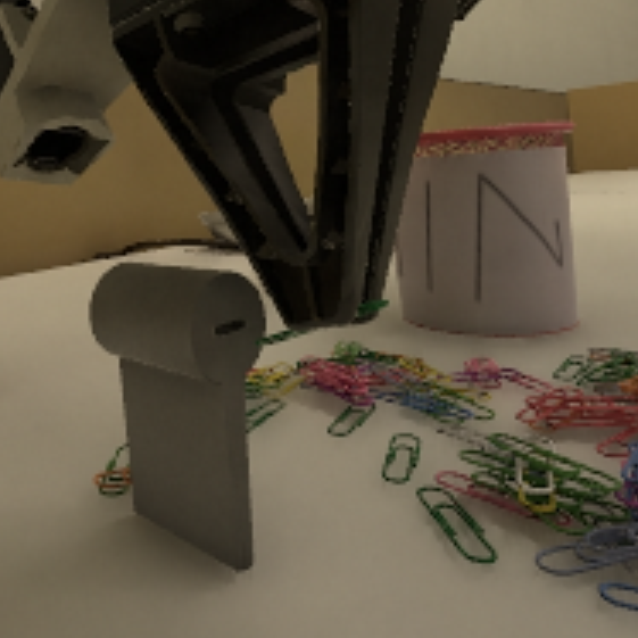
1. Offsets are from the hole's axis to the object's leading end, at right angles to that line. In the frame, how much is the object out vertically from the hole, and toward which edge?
2.3 mm, toward the bottom edge

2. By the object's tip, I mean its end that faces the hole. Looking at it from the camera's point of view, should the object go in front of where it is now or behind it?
front

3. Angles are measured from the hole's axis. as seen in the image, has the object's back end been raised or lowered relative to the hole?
it's been raised.
